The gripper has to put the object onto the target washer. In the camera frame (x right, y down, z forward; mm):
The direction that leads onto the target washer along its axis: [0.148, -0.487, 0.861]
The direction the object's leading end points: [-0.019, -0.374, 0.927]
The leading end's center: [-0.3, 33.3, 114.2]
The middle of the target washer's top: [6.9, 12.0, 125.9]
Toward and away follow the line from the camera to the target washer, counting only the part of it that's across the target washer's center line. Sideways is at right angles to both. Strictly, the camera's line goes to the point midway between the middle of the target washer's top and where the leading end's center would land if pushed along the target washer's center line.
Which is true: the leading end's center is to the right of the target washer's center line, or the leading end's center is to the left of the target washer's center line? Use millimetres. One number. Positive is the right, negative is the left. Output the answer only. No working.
-2.4
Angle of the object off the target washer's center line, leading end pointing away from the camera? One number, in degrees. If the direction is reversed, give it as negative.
9
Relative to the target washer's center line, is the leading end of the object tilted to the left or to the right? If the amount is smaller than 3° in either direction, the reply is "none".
Left
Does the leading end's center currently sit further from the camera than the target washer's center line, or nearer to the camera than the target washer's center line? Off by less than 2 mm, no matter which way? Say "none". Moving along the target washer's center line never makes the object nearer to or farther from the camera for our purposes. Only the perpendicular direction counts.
Further
